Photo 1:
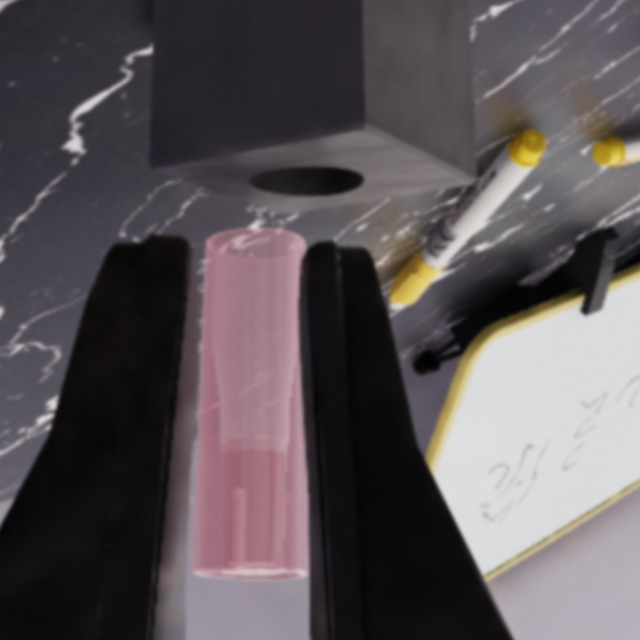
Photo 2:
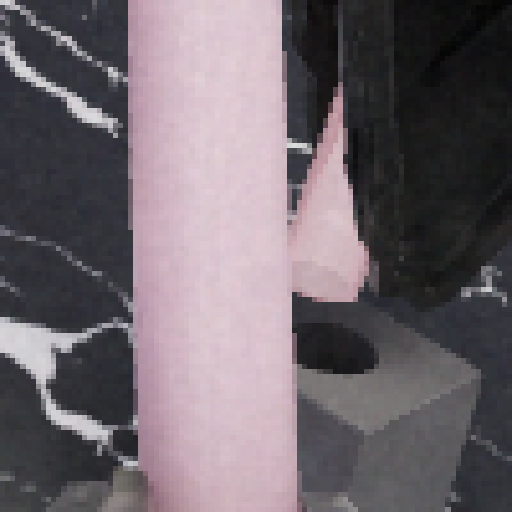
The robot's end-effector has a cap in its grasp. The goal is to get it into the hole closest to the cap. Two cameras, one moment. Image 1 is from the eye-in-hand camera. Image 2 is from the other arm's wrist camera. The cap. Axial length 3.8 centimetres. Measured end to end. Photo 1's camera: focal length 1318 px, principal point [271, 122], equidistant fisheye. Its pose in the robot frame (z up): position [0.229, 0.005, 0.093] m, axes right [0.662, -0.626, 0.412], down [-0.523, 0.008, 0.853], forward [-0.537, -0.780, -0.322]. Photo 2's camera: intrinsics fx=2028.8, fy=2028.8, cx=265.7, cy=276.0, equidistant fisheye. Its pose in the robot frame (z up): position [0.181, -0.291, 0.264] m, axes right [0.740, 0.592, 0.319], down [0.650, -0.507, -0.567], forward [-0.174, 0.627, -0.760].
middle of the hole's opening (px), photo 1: [307, 181]
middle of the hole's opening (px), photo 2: [329, 347]
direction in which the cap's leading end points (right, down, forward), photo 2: [-0.30, 0.85, 0.43]
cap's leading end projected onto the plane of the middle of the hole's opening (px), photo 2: [306, 324]
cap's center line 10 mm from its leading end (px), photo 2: [339, 217]
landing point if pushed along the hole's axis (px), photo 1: [257, 185]
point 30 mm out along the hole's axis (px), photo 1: [309, 439]
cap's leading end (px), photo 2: [316, 280]
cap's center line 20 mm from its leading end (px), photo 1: [254, 411]

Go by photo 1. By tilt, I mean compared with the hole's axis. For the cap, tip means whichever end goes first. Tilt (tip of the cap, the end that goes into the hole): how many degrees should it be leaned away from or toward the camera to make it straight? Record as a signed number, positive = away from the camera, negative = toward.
-7°

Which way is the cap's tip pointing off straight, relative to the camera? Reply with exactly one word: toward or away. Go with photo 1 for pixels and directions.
away
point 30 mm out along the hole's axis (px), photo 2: [375, 153]
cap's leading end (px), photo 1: [257, 244]

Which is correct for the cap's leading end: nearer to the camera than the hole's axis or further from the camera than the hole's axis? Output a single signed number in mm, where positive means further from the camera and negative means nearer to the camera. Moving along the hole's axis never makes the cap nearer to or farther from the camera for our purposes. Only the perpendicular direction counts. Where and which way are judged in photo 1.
2
